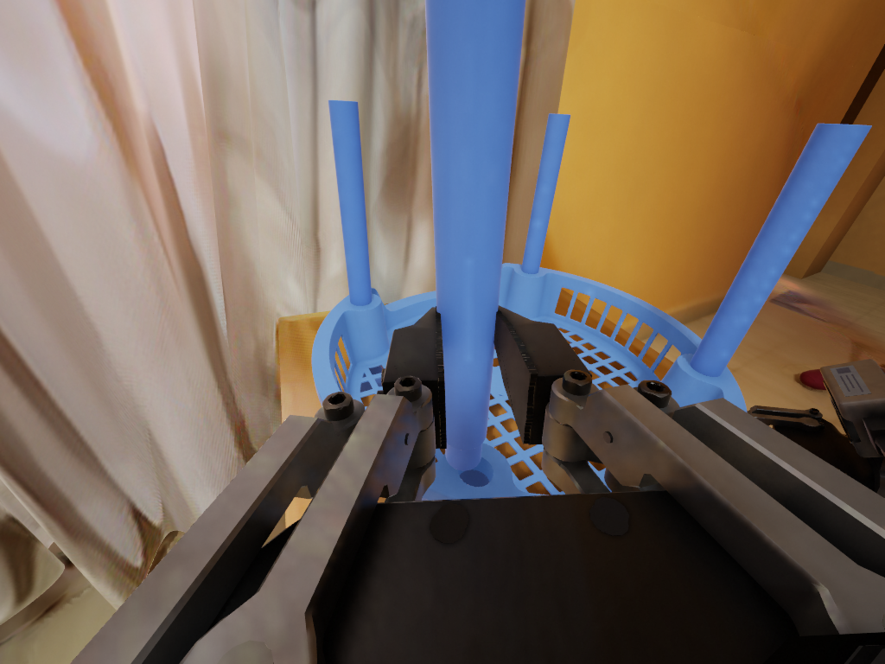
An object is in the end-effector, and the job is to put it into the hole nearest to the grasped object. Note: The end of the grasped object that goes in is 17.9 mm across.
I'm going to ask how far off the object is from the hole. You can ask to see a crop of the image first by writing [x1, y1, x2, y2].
[360, 360, 570, 570]
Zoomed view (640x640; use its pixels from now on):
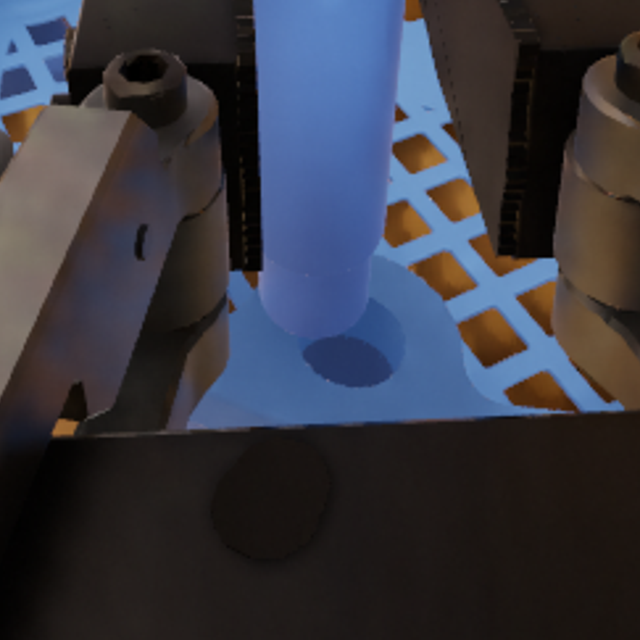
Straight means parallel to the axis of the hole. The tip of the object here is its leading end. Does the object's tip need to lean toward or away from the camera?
It needs to lean toward the camera.
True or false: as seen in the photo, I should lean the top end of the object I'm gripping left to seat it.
False
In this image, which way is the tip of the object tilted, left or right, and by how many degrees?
Right, 2.8 degrees
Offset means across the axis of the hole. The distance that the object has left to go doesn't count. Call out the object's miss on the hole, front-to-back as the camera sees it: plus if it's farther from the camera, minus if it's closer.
-3.5 mm
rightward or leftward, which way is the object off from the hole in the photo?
leftward
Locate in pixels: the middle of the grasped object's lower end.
[313, 291]
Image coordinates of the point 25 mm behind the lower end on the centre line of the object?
[316, 195]
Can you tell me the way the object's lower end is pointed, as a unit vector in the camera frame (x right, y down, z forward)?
[0.02, 0.79, 0.61]
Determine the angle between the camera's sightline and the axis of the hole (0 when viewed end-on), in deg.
36.7
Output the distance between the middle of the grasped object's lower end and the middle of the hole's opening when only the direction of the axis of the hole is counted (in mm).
14.7
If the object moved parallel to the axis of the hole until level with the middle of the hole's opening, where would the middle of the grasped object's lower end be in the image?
[307, 347]
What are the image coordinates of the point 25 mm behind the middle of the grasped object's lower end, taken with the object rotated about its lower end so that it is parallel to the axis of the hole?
[326, 184]
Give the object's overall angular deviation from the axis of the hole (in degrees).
6.4
